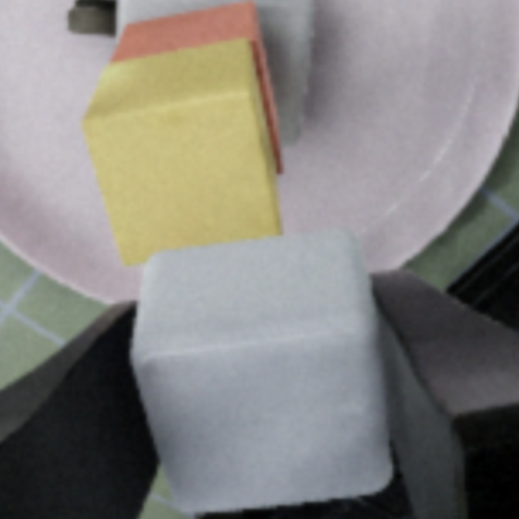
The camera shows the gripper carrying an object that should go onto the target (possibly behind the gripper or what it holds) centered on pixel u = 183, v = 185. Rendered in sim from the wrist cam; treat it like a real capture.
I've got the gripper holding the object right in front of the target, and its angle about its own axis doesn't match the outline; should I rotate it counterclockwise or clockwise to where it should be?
Rotate it 3° counterclockwise.

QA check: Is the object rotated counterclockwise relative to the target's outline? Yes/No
No

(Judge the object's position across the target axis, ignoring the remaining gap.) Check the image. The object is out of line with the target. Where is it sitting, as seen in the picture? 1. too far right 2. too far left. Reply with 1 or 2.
1

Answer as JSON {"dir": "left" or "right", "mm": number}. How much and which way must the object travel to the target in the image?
{"dir": "left", "mm": 15}

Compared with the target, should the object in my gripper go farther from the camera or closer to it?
It should go closer to the camera.

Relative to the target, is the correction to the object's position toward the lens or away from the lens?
Toward the lens

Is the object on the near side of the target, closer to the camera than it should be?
No
